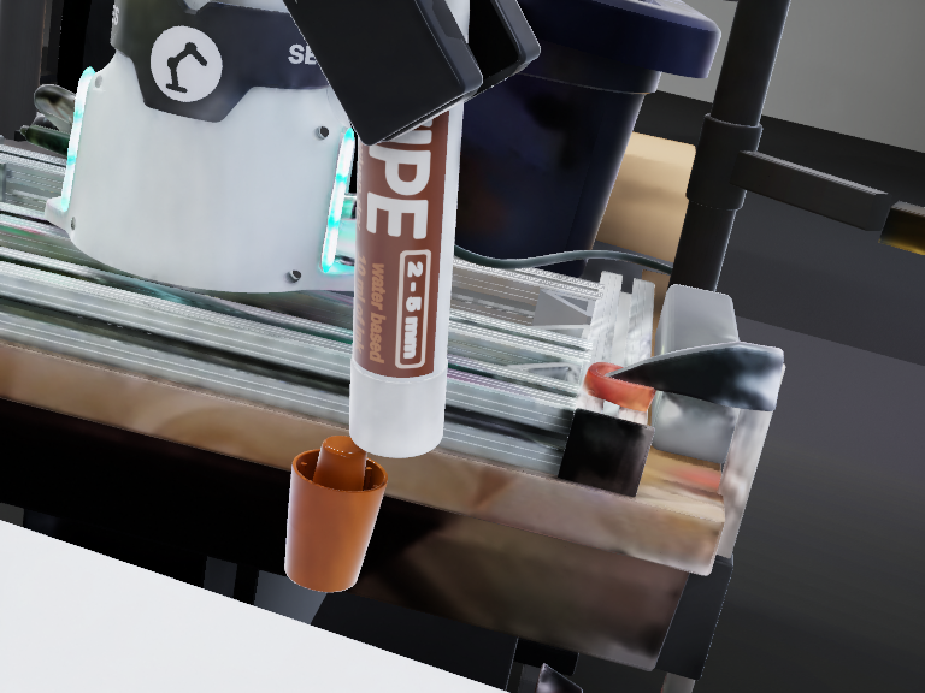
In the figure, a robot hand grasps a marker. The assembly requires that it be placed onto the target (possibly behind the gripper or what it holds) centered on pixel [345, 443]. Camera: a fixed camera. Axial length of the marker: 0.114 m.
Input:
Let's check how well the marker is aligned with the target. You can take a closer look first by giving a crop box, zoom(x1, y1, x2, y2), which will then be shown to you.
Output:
zoom(270, 230, 520, 480)
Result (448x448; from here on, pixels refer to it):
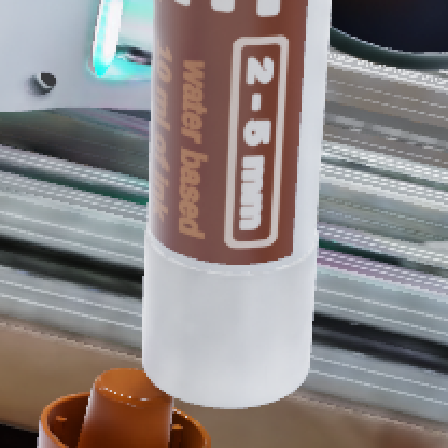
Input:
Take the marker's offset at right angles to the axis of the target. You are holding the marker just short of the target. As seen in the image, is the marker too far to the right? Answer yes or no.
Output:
Yes
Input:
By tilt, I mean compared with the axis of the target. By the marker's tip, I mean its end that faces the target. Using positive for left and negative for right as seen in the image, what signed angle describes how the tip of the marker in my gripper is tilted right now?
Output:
-7°
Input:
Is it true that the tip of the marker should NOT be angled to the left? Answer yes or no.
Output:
no
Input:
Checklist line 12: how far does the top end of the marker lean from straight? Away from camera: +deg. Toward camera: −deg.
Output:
-9°
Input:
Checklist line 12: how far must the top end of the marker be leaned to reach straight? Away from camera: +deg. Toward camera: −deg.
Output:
9°
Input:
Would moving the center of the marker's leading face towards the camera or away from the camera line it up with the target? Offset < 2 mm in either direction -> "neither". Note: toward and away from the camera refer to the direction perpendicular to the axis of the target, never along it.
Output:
neither
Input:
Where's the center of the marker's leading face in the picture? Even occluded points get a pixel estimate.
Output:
(225, 363)
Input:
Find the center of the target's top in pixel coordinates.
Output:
(135, 383)
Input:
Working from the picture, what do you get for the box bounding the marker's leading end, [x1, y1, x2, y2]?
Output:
[142, 319, 308, 409]
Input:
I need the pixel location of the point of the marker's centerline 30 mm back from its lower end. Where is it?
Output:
(237, 111)
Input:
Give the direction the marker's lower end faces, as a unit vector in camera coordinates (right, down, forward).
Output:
[-0.06, 0.88, 0.48]
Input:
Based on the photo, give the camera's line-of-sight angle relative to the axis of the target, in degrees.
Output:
66°
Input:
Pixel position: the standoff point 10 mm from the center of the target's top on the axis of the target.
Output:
(151, 298)
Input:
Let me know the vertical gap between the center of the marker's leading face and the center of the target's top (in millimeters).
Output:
4 mm
